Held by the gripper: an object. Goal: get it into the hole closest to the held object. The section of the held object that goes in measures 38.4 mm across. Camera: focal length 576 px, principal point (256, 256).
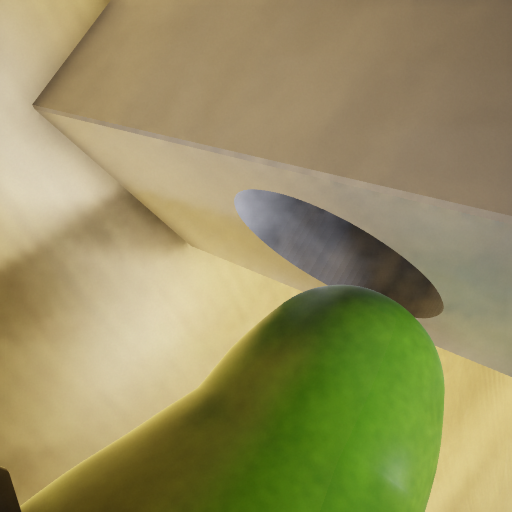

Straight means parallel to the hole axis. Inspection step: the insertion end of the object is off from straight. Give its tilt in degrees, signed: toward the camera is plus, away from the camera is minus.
-6°
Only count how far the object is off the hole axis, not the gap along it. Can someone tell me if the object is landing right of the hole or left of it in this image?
It's landing right of it.
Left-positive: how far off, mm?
-11 mm
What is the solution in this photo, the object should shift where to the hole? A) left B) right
A
